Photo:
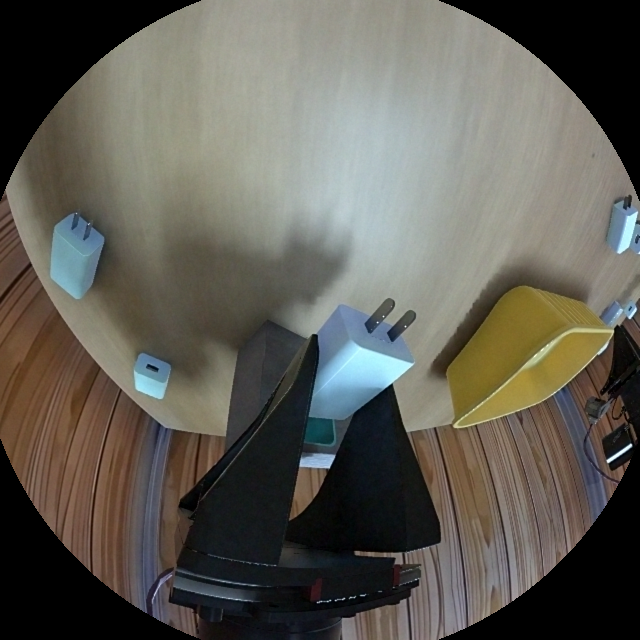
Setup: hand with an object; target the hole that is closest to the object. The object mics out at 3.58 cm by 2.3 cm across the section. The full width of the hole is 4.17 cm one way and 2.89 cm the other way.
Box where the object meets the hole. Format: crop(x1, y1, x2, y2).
crop(140, 210, 480, 550)
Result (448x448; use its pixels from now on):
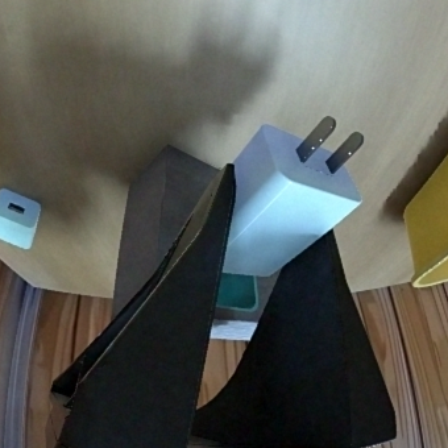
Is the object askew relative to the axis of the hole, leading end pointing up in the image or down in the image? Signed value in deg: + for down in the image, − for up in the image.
10
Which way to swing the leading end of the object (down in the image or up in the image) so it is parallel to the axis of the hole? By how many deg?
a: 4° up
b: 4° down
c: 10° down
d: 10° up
d
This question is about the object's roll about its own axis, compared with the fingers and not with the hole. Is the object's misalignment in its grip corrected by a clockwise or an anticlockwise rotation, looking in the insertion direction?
Clockwise
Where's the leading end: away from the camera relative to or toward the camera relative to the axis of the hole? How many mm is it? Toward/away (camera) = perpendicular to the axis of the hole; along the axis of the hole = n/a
13 mm toward
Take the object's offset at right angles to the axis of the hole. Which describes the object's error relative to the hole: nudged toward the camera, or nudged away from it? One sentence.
It's nudged toward the camera.
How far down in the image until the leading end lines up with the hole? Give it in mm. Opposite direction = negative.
9
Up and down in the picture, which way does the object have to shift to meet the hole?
Down
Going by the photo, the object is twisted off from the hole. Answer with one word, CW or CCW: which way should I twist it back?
CW
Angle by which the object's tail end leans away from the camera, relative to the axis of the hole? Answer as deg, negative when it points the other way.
-3
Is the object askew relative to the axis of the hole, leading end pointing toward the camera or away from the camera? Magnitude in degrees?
3° away
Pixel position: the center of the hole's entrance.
[221, 275]
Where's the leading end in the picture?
[231, 247]
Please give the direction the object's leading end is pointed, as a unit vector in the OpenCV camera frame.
[-0.53, 0.69, 0.50]
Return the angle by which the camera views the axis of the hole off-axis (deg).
43
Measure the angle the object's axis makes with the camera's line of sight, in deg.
45
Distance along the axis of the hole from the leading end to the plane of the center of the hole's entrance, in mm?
25 mm
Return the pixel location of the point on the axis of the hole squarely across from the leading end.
[260, 257]
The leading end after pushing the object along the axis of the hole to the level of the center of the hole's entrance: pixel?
[192, 267]
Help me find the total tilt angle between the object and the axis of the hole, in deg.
11
